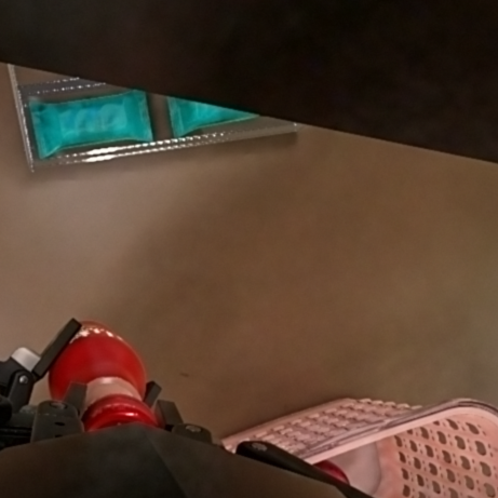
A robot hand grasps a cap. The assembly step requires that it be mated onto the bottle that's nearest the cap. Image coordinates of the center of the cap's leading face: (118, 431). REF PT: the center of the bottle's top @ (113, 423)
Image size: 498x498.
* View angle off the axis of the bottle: 17.6°
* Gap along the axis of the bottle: 9 mm
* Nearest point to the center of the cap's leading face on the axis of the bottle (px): (115, 431)
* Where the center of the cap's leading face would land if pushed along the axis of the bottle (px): (115, 424)
